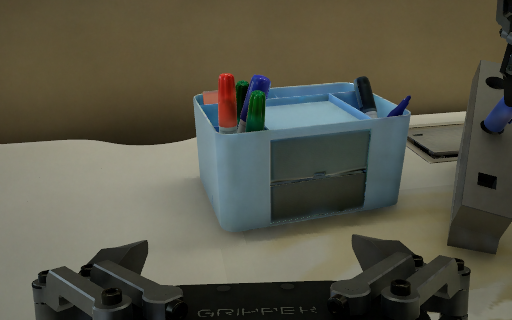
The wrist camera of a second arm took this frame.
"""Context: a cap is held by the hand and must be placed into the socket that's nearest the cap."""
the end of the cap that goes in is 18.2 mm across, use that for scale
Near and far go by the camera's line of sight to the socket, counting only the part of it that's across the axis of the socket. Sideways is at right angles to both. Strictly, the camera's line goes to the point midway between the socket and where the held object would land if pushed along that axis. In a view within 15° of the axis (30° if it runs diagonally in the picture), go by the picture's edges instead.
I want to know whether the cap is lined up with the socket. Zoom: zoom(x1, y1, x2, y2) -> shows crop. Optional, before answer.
zoom(412, 70, 512, 170)
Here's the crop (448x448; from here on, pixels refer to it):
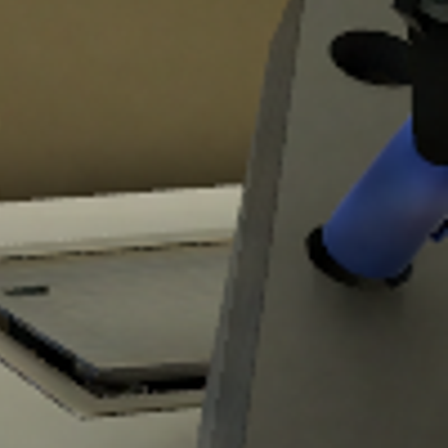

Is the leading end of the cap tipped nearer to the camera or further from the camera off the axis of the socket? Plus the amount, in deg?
Further, 5°

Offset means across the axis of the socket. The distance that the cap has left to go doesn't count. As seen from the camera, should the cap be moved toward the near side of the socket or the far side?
far

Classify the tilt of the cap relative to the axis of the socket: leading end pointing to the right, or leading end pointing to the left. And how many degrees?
Left, 9°

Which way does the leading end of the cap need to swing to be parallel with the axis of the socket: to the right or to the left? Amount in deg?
Right, 9°

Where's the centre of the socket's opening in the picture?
[359, 255]

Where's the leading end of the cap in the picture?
[364, 246]

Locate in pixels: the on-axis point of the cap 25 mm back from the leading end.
[425, 171]

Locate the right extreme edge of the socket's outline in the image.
[411, 274]

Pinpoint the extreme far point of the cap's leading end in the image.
[378, 219]

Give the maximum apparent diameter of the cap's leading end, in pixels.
92 px

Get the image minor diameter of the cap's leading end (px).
61 px

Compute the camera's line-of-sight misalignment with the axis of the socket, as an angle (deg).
51°

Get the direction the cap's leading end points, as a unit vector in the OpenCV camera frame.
[-0.05, 0.54, 0.84]

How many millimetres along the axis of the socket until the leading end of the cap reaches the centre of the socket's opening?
6 mm

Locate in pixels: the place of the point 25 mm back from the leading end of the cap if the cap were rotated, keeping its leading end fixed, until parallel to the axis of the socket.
[409, 157]

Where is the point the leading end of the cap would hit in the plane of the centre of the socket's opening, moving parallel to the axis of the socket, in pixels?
[353, 267]
